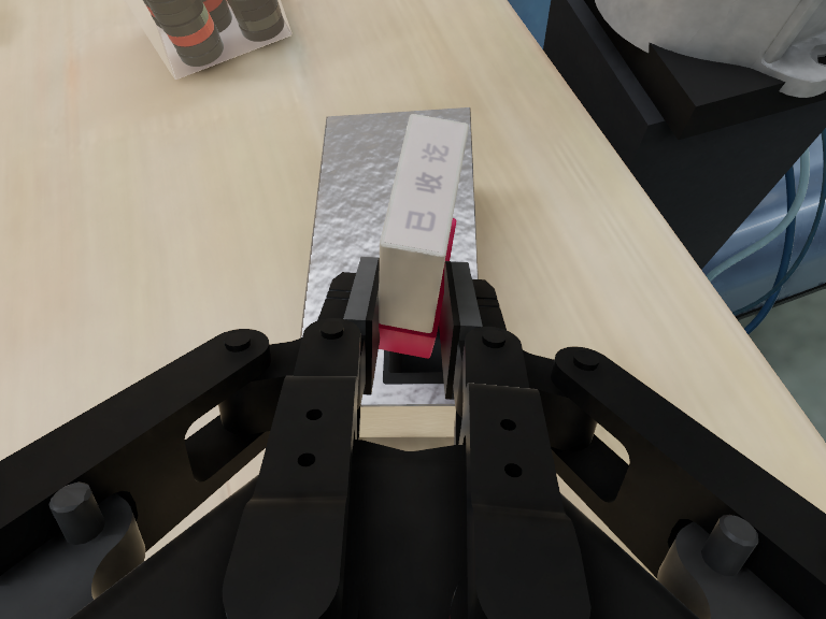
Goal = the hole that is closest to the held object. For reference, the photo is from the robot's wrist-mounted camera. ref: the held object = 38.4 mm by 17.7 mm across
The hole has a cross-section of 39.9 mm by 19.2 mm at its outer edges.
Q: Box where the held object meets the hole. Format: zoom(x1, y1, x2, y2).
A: zoom(170, 30, 570, 430)
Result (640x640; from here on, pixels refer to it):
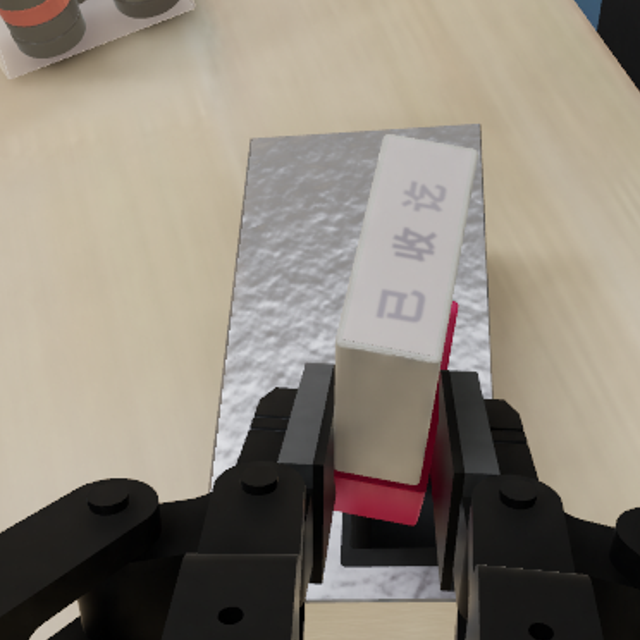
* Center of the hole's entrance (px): (395,462)
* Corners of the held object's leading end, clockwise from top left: (365,340), (446,355), (416,526), (327,510)
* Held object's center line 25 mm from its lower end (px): (395,376)
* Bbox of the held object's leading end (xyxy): [327, 340, 446, 526]
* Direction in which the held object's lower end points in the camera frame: [-0.04, 0.35, 0.94]
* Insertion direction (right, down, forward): [0.10, 0.42, 0.90]
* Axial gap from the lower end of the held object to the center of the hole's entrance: 17 mm
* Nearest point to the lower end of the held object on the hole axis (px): (388,429)
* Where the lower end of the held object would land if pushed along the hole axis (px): (396,462)
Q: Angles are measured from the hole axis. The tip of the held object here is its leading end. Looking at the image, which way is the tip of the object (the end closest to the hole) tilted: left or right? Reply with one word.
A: left
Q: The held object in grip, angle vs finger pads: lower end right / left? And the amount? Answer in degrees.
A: 1° left
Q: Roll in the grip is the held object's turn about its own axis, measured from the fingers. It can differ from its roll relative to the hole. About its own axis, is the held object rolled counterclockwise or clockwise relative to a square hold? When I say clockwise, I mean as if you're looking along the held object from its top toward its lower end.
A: Clockwise
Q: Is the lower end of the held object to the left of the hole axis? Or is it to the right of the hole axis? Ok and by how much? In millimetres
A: 0 mm
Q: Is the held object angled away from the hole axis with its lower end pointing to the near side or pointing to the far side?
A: Far side
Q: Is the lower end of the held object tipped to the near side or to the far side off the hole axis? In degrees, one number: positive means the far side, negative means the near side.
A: 6
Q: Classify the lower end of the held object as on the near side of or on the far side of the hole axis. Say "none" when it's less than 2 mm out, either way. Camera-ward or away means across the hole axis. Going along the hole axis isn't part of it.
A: none
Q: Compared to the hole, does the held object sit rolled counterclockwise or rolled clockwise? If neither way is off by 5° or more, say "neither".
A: Clockwise
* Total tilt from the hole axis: 9°
